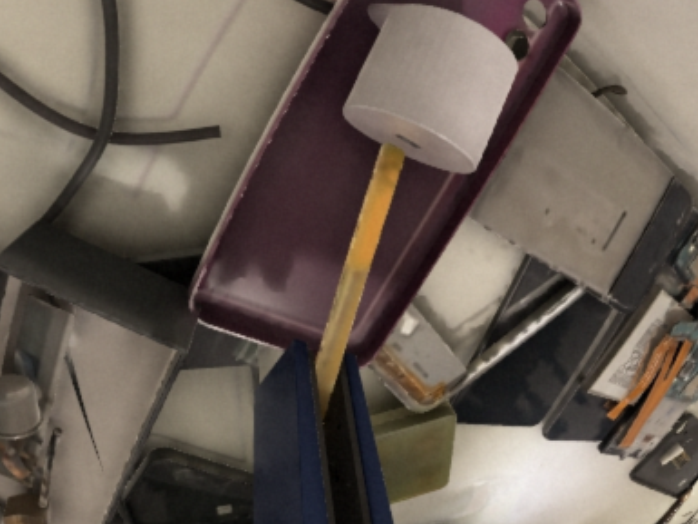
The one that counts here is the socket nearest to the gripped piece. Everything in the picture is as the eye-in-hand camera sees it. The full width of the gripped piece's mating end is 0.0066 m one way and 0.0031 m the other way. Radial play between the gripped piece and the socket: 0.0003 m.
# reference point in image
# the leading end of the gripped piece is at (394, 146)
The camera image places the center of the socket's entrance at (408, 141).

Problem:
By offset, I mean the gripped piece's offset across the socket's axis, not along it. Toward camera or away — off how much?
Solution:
6 mm away from the camera.
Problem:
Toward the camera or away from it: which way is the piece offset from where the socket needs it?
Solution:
Away
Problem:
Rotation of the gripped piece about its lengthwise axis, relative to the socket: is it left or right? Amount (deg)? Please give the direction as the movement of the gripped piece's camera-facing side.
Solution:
Hard to tell from this view: probably between 25 deg left and 9 deg right. I'd look again from closer, or from another side.
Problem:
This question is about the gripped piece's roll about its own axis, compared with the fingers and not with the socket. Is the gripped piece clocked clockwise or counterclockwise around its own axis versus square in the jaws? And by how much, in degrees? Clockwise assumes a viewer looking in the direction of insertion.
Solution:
Can't tell exactly from this view: somewhere between 6 deg clockwise and 29 deg counterclockwise. I'd look again from closer, or from another side.
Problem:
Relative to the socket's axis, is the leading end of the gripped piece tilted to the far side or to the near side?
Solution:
Far side
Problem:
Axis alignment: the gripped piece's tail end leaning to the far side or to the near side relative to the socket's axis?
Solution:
Near side
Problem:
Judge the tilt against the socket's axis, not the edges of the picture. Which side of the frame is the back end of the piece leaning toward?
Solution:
Right
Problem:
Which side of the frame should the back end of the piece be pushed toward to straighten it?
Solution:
Left
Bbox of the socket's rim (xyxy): [393, 134, 422, 148]
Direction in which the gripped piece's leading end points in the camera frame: [0.30, -0.95, -0.03]
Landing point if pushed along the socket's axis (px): (396, 141)
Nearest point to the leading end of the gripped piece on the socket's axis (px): (406, 146)
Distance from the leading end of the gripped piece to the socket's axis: 6 mm
